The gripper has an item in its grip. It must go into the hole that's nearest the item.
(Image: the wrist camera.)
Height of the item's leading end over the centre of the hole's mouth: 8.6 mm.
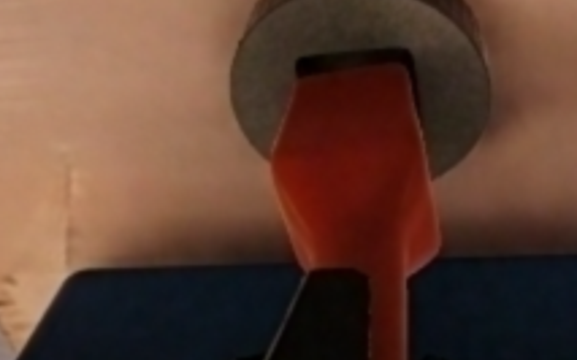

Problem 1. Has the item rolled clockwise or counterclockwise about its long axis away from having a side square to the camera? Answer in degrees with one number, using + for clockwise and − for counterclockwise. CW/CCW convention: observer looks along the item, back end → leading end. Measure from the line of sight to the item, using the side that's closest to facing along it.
-9.7
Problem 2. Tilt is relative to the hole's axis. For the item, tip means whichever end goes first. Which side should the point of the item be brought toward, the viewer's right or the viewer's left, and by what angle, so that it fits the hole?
The viewer's right, 3.0°
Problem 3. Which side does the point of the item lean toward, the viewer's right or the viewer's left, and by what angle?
The viewer's left, 3.0°
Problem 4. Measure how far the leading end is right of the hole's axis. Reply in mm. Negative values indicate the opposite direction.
0.0
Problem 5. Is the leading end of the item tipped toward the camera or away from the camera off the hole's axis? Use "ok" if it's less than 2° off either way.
Away
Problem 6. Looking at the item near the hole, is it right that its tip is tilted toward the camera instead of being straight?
No
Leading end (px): [357, 121]
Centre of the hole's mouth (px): [359, 102]
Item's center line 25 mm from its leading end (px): [357, 171]
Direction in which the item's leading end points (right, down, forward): [-0.03, -0.48, 0.87]
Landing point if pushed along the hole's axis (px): [359, 102]
